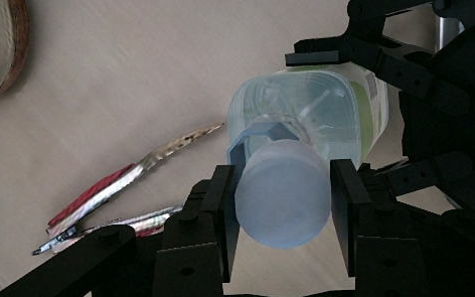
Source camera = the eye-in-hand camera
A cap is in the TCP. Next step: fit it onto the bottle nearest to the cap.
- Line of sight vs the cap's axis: 22°
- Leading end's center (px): (286, 181)
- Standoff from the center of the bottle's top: 8.6 mm
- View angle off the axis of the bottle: 26°
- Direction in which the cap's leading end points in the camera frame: [0.01, -0.21, 0.98]
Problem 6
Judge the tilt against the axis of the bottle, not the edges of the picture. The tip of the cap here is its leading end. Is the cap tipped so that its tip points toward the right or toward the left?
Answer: Its tip points toward the left.
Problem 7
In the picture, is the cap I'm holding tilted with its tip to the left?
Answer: Yes
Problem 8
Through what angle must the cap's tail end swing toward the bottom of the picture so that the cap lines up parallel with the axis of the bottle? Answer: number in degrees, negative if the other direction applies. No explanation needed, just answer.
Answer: 0
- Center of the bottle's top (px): (258, 163)
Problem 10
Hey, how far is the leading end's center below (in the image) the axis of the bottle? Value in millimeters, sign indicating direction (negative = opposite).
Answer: 2.5
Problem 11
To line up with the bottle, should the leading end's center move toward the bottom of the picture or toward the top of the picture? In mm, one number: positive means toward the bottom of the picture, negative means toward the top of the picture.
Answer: -2.5
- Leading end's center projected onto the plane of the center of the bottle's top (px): (292, 173)
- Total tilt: 16°
